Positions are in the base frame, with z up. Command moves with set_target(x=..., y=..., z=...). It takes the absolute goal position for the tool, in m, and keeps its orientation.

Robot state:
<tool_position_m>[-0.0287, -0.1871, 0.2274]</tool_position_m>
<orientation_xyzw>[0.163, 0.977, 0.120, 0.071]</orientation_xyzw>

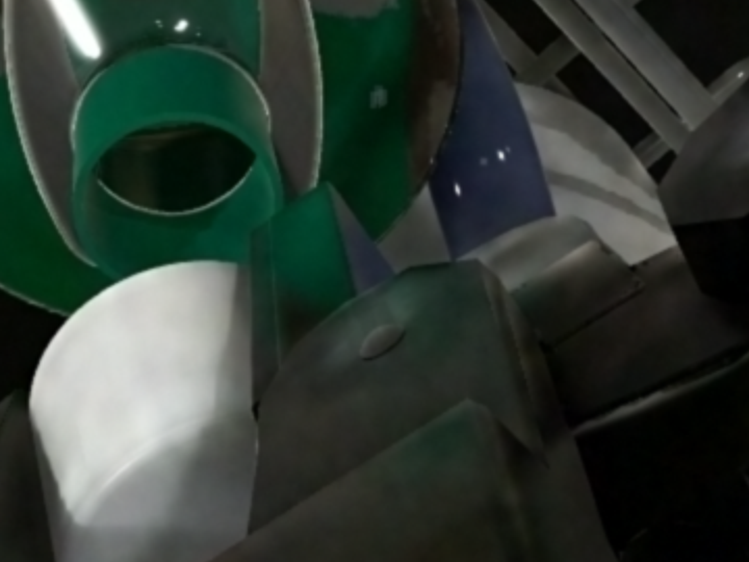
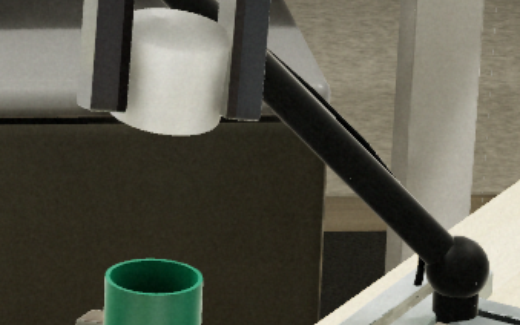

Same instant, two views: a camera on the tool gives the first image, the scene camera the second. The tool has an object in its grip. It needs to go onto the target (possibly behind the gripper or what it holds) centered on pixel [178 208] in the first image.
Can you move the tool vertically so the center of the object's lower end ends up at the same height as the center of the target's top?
set_target(x=-0.0287, y=-0.1871, z=0.1926)

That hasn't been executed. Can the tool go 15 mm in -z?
set_target(x=-0.0287, y=-0.1871, z=0.2124)
